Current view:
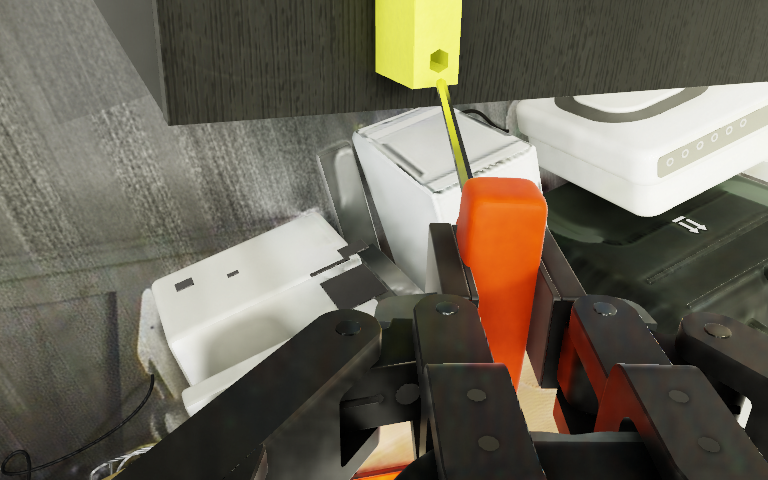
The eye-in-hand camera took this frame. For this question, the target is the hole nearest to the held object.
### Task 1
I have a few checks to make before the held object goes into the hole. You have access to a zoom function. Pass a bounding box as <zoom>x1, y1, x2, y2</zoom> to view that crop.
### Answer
<zoom>370, 20, 480, 130</zoom>
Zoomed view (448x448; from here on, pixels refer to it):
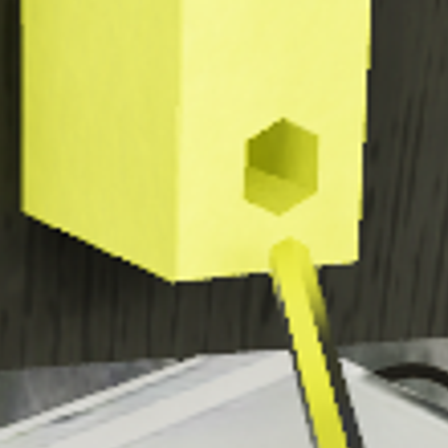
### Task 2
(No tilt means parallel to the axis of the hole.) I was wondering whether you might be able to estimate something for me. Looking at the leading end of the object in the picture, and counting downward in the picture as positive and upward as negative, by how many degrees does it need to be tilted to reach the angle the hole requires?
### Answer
+14.9°
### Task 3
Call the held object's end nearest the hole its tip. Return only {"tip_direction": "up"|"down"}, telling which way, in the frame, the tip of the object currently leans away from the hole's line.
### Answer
{"tip_direction": "up"}
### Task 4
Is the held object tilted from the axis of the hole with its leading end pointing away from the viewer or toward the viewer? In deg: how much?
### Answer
away, 21.6°
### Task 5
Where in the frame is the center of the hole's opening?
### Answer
x=281, y=167
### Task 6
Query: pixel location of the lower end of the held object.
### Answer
x=288, y=254
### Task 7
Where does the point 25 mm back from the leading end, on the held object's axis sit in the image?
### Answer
x=305, y=336
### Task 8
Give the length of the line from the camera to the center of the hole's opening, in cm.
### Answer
30.1 cm
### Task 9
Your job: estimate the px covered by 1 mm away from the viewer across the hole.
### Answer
7.8
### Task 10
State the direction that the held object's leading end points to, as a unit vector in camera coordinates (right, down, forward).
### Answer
[0.00, -0.53, 0.85]
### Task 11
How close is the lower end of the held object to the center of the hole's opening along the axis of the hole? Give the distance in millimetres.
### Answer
5.9 mm
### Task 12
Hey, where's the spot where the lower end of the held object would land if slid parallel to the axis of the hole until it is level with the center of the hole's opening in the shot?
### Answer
x=261, y=243
